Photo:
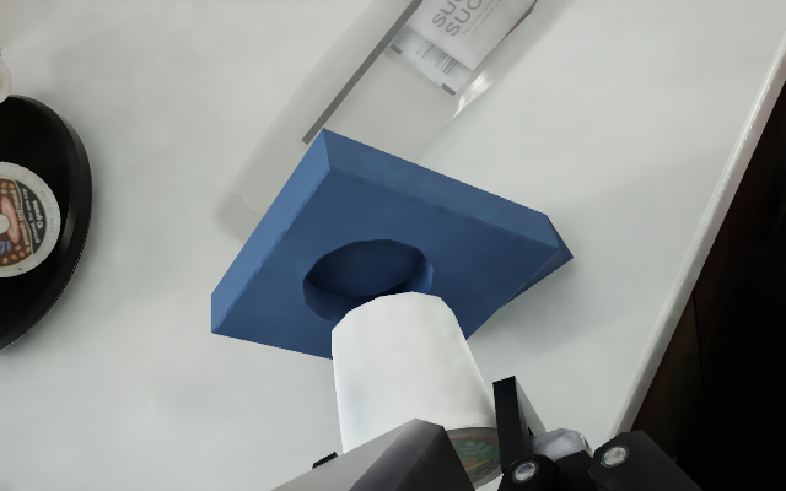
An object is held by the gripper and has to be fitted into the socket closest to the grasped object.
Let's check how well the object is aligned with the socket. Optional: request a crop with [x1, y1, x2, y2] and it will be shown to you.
[300, 190, 580, 470]
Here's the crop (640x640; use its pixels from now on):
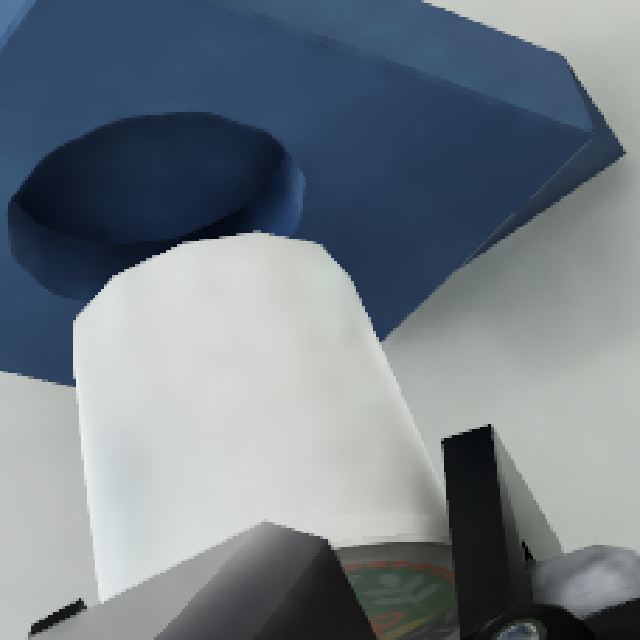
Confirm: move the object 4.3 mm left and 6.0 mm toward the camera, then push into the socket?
Not yet. Tilt the object's back end 3° left and 5° toward the camera, pivoting on its leading end. Then make that move, and push it straight in.
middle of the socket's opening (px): [157, 216]
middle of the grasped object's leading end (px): [209, 313]
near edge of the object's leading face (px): [196, 235]
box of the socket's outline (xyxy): [8, 112, 303, 309]
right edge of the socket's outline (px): [305, 186]
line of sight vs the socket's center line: 51°
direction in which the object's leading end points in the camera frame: [-0.23, -0.77, 0.59]
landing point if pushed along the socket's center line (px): [194, 238]
